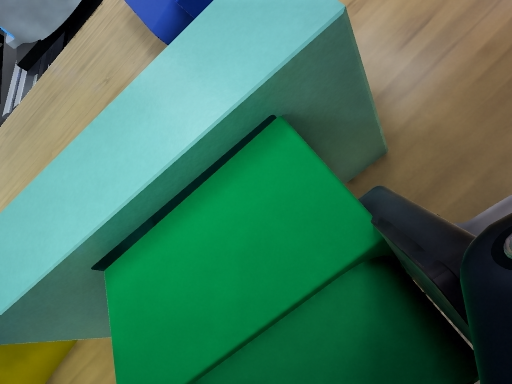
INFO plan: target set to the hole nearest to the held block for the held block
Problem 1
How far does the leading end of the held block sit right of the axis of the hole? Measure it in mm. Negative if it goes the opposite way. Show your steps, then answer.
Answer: Leading end at (222,219), hole at (211,214)
Gap along the axis ≈ 3.2 mm
Pushed straight in, it lands at (218,211)
Its miss has a component of 7.2 px right
Scale that way ≈ 3.4 px/mm
Offset = 7.2 / 3.4 = 2.1 mm
Answer: 2.1
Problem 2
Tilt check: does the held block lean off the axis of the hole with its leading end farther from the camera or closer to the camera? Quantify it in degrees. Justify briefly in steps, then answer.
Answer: If it were straight, the held block would be seen about 59° from end-on
It's seen about 52° from end-on
Its back end leans 59 - 52 = 7° closer to the camera, so its leading end points farther from the camera
Answer: Farther, 7 degrees
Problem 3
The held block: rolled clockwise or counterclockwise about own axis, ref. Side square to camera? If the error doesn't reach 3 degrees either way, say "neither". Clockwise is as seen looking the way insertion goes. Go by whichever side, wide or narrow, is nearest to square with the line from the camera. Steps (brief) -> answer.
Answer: Across its leading end, its midline runs from (147,282) to (307,147)
Square to the camera, that would run from (118,268) to (316,175)
So it's rolled about 24° counterclockwise
Answer: Counterclockwise
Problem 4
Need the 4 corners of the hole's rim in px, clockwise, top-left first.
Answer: (89,269), (273,112), (317,168), (172,280)
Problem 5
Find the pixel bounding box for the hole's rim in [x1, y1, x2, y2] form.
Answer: [89, 112, 317, 280]
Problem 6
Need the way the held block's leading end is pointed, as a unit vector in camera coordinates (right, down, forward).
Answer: [-0.40, -0.66, 0.64]
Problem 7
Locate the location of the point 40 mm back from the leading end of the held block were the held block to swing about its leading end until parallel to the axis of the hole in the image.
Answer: (289,358)
